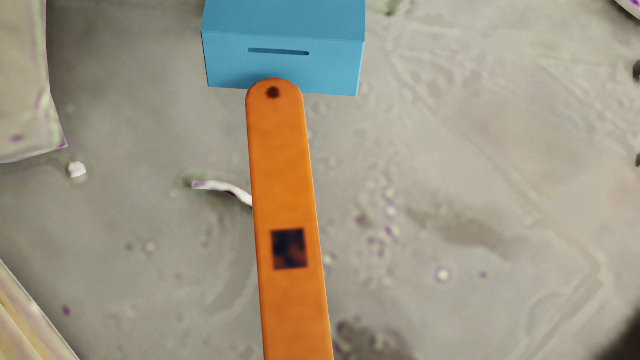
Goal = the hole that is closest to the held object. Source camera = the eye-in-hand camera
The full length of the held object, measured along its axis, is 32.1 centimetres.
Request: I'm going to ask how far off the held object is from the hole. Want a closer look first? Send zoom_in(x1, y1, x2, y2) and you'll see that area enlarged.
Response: zoom_in(110, 0, 360, 250)
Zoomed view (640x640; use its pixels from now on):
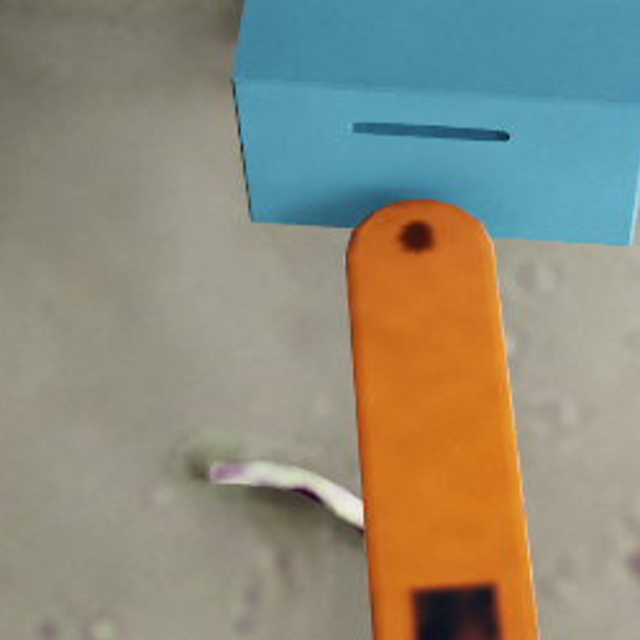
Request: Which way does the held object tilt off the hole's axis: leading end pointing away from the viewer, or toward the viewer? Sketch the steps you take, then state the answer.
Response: If it were straight, the held object would be seen about 50° from end-on
It's seen about 54° from end-on
Its tail end leans 54 - 50 = 4° away from the viewer, so its leading end points toward the viewer
So: Toward
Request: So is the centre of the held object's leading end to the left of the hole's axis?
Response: Yes
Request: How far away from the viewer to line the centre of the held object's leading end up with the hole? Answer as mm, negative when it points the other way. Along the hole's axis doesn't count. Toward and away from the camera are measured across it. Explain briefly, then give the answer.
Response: Leading end at (414, 200), hole at (429, 131)
Gap along the axis ≈ 1.4 mm
Pushed straight in, it lands at (415, 189)
Its miss has a component of 59.6 px away from the viewer
Scale that way ≈ 6.7 px/mm
Offset = 59.6 / 6.7 = 8.9 mm
So: -8.9
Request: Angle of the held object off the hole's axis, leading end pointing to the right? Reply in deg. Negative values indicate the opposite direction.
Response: -9
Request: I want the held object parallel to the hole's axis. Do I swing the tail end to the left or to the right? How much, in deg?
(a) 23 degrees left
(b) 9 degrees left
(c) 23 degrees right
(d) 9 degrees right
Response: b
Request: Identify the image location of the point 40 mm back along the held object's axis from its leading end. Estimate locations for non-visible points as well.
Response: (448, 562)
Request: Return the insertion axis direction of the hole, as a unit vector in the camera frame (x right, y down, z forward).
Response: [0.05, -0.85, 0.53]
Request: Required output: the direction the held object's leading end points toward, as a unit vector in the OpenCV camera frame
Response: [-0.11, -0.88, 0.46]
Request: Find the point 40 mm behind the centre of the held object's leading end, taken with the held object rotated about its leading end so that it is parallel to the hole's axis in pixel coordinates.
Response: (378, 548)
